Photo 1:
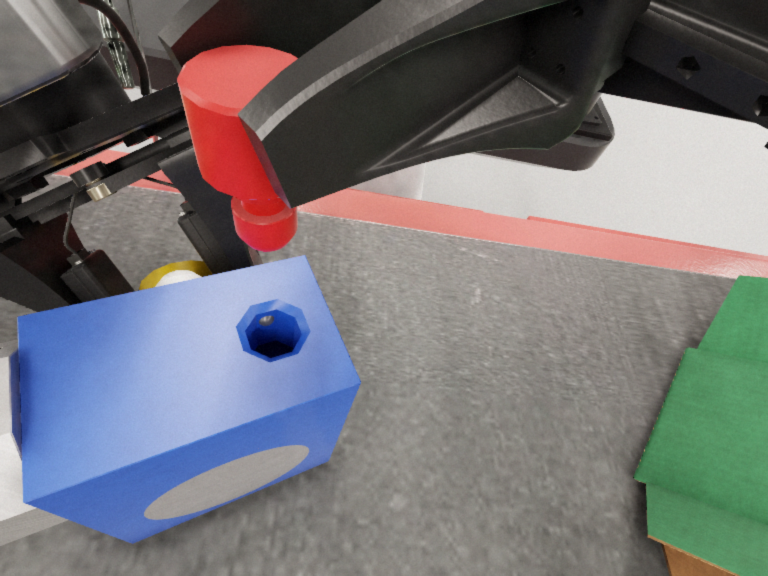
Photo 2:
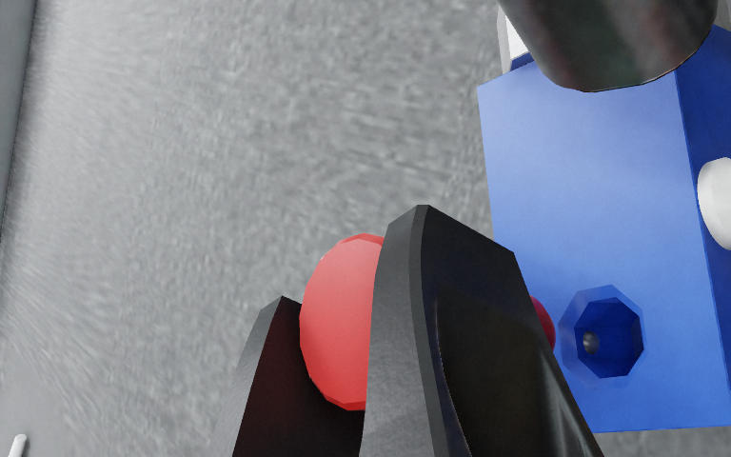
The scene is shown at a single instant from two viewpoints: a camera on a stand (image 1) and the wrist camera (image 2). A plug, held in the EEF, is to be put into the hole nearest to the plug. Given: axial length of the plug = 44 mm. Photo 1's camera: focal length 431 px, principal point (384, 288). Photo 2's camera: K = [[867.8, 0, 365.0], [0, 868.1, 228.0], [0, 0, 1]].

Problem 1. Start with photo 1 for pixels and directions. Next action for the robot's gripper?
Swing the plug's rear end 4° right and 3° towards the camera, pivoting on its leading end. Shift the plug 2 mm right and 9 mm towards the camera. Then slide it straight in.
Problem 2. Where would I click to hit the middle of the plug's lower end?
(268, 235)
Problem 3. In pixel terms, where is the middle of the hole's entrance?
(273, 329)
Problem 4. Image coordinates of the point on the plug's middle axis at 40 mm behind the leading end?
(252, 94)
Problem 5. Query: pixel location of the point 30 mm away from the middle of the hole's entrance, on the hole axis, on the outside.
(274, 275)
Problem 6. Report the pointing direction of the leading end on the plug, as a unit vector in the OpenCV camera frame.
[-0.13, 0.61, 0.78]
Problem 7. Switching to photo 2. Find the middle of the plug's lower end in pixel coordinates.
(528, 337)
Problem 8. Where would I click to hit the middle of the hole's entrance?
(601, 337)
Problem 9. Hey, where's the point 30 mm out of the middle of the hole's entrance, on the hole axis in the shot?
(509, 337)
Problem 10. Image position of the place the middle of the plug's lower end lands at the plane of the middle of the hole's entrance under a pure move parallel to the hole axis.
(640, 337)
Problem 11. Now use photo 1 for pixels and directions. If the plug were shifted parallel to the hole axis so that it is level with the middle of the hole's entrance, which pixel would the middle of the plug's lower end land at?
(268, 304)
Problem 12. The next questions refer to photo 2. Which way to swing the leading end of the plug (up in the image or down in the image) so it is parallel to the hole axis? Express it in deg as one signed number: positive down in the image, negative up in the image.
-3
